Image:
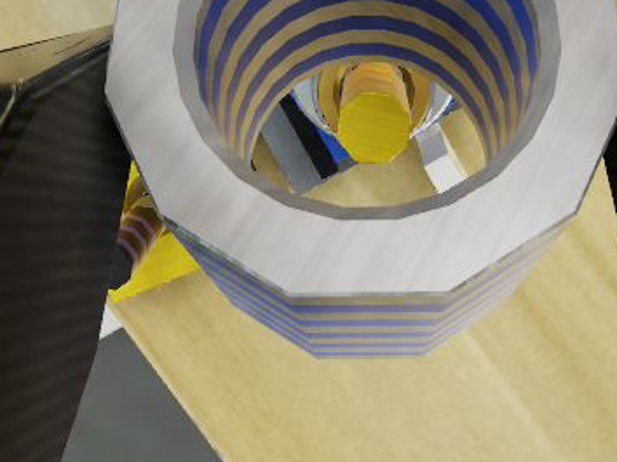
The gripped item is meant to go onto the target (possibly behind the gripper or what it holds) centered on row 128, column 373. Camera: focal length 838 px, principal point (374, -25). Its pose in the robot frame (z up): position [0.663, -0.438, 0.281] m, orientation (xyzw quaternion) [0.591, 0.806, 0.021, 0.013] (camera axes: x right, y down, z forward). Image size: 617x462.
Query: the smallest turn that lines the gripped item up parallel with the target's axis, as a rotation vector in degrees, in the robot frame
[-10, 32, 0]
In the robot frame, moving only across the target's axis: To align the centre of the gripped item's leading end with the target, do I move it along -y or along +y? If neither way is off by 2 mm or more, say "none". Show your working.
Move right ≈ 0.8 mm, along [-0.30, 0.95, 0.00]
Move toward the bottom of the picture ≈ -1.9 mm, along [0.95, 0.30, 0.00]
y: 0.8 × 0.95 + -1.9 × 0.3 = 0.2 mm
Answer: none
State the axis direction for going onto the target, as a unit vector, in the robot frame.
[0.00, 0.00, -1.00]
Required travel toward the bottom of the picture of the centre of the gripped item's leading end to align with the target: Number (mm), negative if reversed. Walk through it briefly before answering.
Leading end at (368, 173), target at (373, 128)
Gap along the axis ≈ 18.4 mm
Pushed straight on, it lands at (368, 140)
Its miss has a component of 11.7 px toward the bottom of the picture
Scale that way ≈ 6.29 px/mm
Offset = 11.7 / 6.29 = 1.9 mm
Answer: -1.9
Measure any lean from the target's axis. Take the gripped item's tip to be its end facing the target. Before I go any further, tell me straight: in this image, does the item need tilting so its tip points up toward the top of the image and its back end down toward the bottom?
Yes
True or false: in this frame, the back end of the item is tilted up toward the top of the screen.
True
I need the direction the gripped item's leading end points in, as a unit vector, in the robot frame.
[0.52, 0.16, -0.84]
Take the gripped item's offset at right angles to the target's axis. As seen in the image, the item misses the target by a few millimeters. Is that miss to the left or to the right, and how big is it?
To the left, 0.8 mm
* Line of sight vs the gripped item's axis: 17°
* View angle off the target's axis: 13°
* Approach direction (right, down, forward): [0.00, -0.05, 1.00]
